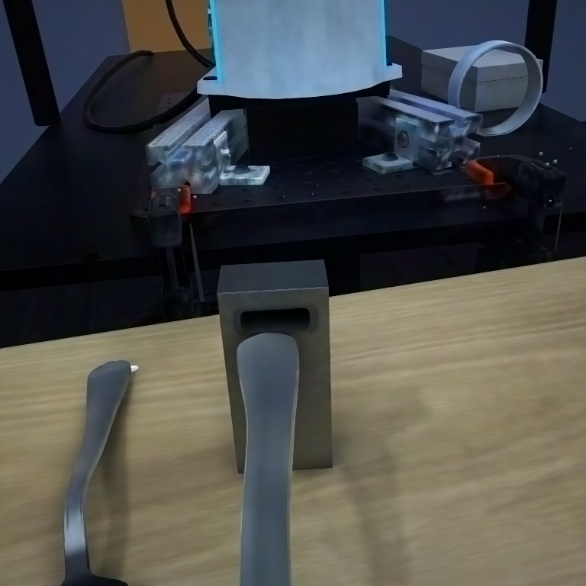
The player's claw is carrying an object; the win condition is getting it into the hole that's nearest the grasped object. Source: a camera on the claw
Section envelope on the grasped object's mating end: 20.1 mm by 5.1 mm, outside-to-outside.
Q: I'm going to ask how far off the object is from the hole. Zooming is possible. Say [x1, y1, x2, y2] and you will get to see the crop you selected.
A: [170, 260, 380, 470]
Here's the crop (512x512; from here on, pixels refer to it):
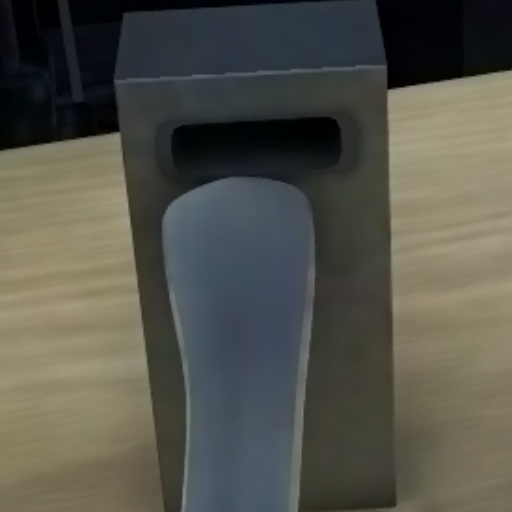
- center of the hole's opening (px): (256, 147)
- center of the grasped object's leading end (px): (237, 185)
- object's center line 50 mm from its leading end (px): (240, 426)
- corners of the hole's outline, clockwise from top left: (168, 125), (340, 115), (342, 169), (174, 179)
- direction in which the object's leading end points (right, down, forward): [-0.04, -0.47, 0.88]
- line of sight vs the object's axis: 32.1 deg
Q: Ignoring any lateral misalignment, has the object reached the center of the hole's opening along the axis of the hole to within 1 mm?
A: no
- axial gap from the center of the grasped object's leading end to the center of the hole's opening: 3.2 mm
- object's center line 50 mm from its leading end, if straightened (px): (235, 426)
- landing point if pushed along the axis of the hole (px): (237, 173)
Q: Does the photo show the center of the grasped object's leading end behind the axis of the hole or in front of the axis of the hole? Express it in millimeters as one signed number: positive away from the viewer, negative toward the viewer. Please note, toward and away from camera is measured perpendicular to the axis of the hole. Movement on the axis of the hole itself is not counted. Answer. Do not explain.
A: 4.2
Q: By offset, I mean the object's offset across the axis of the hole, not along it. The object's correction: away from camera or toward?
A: Toward the camera.
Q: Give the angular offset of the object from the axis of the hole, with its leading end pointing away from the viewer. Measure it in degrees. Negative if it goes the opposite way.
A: 0.1
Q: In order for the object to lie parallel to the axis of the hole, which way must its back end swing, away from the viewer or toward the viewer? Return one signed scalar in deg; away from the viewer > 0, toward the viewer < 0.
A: 0.1
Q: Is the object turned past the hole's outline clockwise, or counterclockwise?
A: counterclockwise
